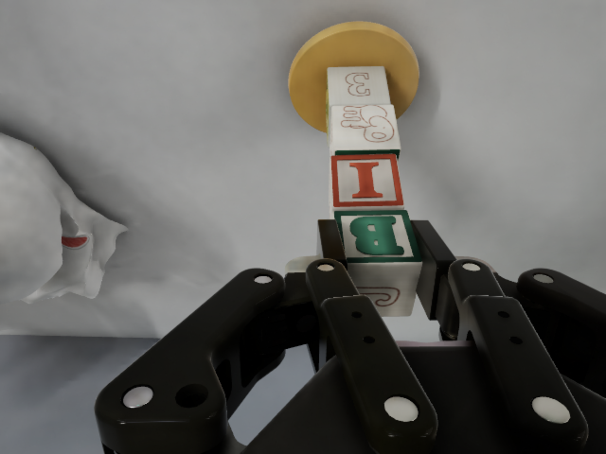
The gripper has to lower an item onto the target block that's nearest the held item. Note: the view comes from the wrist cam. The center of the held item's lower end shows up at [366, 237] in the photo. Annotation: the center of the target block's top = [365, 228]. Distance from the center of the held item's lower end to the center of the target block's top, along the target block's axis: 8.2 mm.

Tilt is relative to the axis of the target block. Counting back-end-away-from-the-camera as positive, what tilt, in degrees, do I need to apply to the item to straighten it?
15 degrees

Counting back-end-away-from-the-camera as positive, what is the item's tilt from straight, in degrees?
-15 degrees

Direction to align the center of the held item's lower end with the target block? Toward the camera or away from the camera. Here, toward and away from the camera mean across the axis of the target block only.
away

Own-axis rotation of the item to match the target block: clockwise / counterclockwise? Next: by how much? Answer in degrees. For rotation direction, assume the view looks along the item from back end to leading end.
counterclockwise, 1°

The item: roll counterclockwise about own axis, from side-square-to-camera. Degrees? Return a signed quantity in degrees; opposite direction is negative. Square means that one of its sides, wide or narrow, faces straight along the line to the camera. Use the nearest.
-12
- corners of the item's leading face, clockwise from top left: [332, 209], [408, 208], [398, 262], [329, 263]
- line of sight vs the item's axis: 43°
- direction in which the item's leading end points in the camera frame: [-0.01, -0.65, 0.76]
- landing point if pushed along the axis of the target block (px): [365, 221]
